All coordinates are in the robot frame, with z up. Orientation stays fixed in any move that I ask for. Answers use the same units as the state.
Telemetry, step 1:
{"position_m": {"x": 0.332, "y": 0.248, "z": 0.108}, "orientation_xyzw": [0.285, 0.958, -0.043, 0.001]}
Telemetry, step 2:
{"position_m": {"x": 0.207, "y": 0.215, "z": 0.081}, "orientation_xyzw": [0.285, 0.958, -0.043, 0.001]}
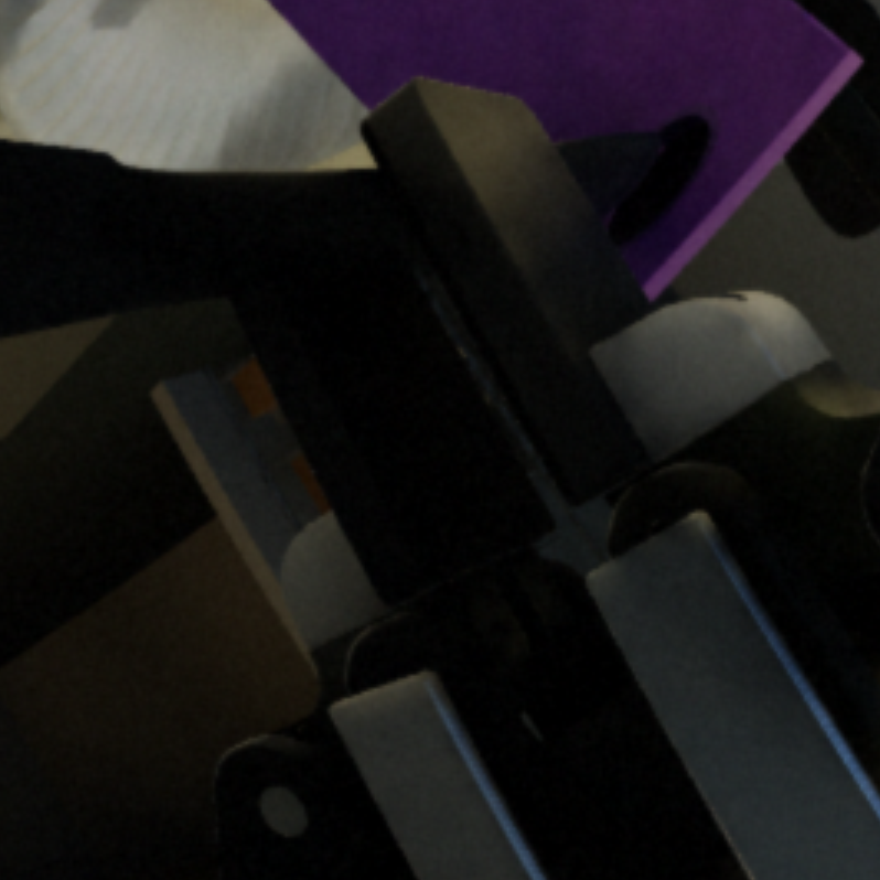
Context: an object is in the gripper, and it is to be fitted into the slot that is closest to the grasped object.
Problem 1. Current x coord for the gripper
0.207 m

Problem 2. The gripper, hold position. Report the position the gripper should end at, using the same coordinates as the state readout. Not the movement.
{"x": 0.207, "y": 0.215, "z": 0.081}
